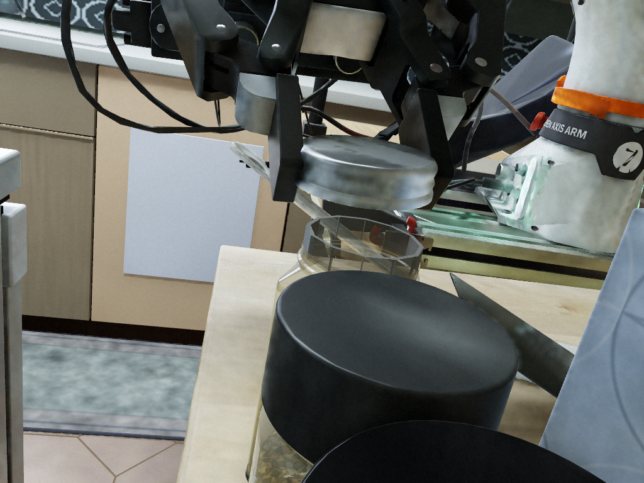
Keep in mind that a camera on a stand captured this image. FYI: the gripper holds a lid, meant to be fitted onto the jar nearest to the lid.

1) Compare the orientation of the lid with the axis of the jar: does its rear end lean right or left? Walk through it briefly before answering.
Leading end at [361, 186]
10 mm back along its center line: [366, 155]
If it were straight, that would be at [368, 155]
The difference has a component of 1.4 px left
At about 3.25 px/mm, that's 1.4 / 3.25 = 0.4 mm
Its rear end leans asin(0.4 / 10) = 2° that way, so its leading end points right
Final answer: left
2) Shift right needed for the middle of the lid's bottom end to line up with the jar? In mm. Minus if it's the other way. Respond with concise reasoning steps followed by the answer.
Leading end at [361, 186], jar at [364, 235]
Gap along the axis ≈ 15.4 mm
Pushed straight on, it lands at [352, 231]
Its miss has a component of 12.5 px left
Scale that way ≈ 3.1 px/mm
Offset = 12.5 / 3.1 = 4.0 mm
Final answer: 4.0
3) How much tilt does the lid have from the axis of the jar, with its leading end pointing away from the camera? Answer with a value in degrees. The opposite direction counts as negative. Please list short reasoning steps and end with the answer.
Leading end at [361, 186]
10 mm back along its center line: [366, 155]
If it were straight, that would be at [368, 155]
The difference has a component of 0.3 px toward the camera
At about 0.57 px/mm, that's 0.3 / 0.57 = 0.5 mm
Its rear end leans asin(0.5 / 10) = 3° that way, so its leading end points away from the camera
Final answer: 3
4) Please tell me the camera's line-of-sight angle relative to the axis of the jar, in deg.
72°
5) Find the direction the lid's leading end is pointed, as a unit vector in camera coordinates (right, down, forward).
[-0.12, 0.92, 0.38]
